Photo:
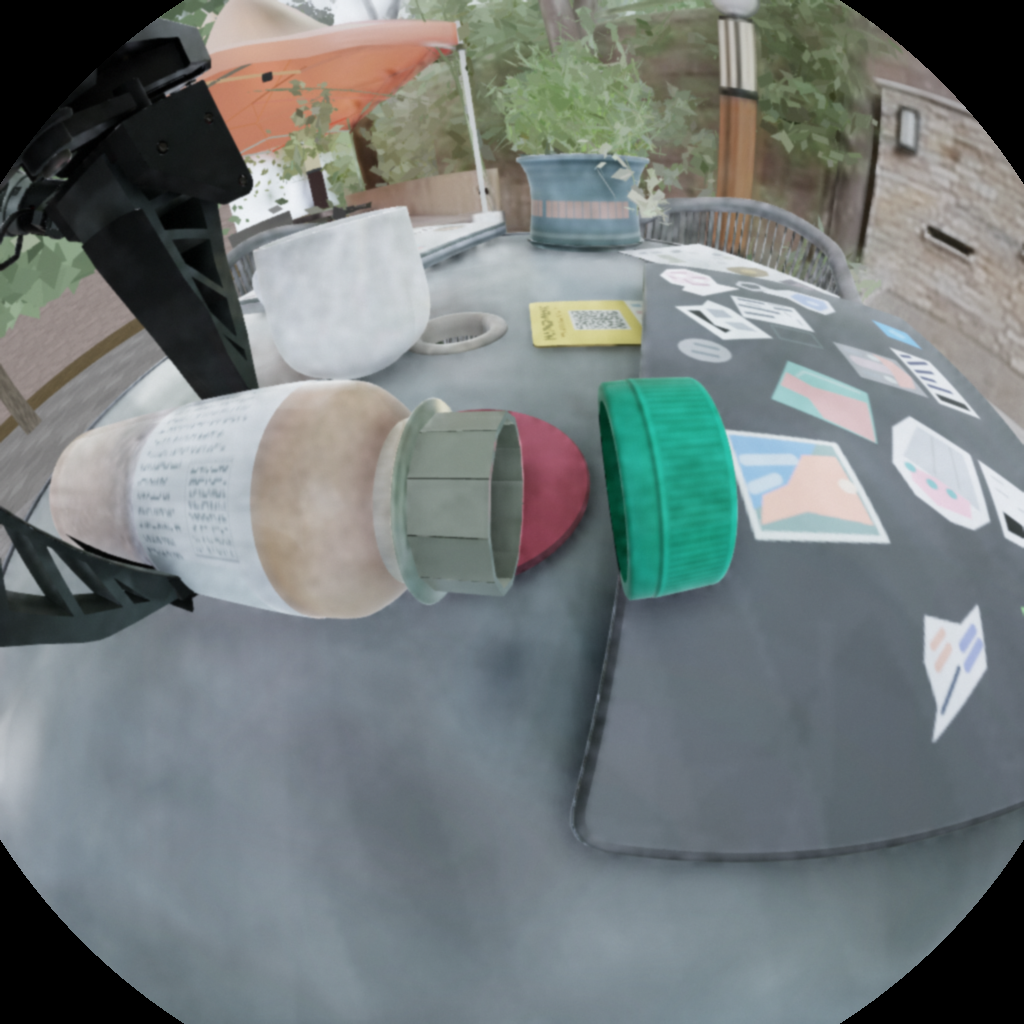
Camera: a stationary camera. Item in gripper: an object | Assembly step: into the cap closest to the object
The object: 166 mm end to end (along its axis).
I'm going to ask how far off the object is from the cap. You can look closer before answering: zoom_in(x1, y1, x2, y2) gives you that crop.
zoom_in(70, 290, 670, 890)
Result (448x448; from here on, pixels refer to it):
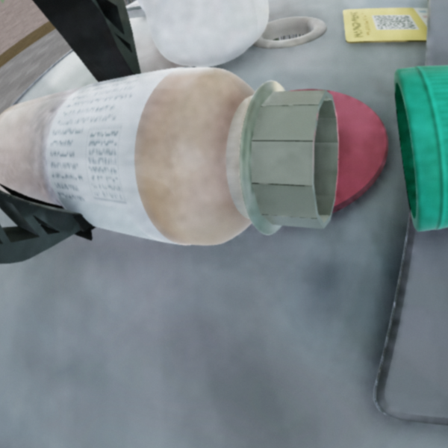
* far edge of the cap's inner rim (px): (401, 151)
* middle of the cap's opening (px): (405, 150)
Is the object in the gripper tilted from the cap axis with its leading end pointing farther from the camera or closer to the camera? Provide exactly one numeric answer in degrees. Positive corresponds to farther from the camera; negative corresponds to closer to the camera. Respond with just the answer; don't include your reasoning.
-0.9
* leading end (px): (328, 159)
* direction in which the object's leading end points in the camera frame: [0.98, 0.03, -0.18]
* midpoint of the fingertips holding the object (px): (122, 163)
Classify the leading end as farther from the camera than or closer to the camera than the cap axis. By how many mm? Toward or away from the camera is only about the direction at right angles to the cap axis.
Can't tell exactly from this view: probably between 11.0 mm closer and 3.0 mm farther. I'd look again from closer, or from another side.
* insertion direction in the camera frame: [0.98, -0.13, -0.17]
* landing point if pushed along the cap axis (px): (405, 149)
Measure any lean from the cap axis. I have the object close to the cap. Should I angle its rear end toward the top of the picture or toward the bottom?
Bottom
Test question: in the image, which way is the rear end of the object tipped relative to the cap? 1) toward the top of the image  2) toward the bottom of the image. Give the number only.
1
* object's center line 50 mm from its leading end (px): (170, 155)
